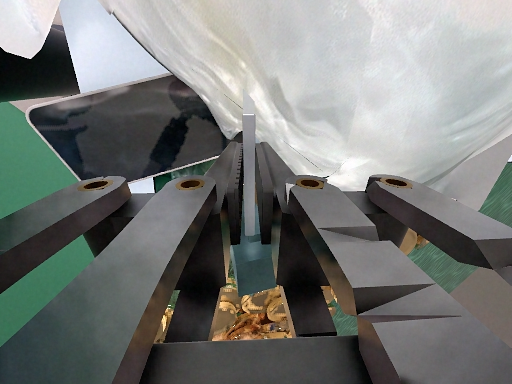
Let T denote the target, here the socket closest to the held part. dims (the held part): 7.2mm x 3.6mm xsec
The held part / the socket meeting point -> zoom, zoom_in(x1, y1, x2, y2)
zoom_in(190, 170, 290, 270)
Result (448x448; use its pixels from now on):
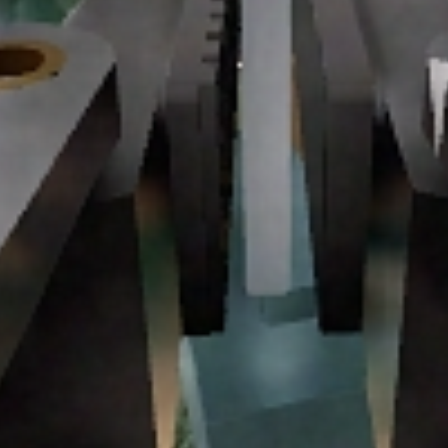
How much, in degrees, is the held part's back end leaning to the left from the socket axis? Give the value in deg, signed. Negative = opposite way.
-0.4
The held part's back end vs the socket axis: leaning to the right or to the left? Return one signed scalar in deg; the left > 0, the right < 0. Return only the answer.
-0.4
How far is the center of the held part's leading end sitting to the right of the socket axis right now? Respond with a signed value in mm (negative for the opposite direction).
-4.1
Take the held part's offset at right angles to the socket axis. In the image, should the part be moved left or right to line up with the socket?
Right
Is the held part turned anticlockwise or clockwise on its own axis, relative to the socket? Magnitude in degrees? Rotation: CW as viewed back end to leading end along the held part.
Unclear from this view: probably between 32.0 degrees clockwise and 1.0 degrees anticlockwise. A closer look or another angle would help.
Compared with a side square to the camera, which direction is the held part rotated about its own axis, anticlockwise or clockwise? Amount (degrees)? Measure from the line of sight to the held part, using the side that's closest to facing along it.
Hard to tell from this view: somewhere between 3.0 degrees clockwise and 30.0 degrees anticlockwise. I'd look again from closer, or from another side.
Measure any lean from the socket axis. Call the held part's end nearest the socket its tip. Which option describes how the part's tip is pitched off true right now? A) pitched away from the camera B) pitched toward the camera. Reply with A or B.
B
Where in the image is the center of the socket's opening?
[292, 305]
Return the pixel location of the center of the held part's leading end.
[267, 289]
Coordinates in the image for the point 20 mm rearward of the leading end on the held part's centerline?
[266, 188]
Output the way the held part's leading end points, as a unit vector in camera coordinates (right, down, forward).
[-0.01, 0.89, 0.45]
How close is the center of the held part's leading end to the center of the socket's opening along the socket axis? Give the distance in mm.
1.8 mm
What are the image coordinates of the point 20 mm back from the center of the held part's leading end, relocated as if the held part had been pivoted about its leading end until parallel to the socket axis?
[265, 194]
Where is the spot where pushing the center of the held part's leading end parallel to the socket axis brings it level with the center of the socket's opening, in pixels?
[267, 297]
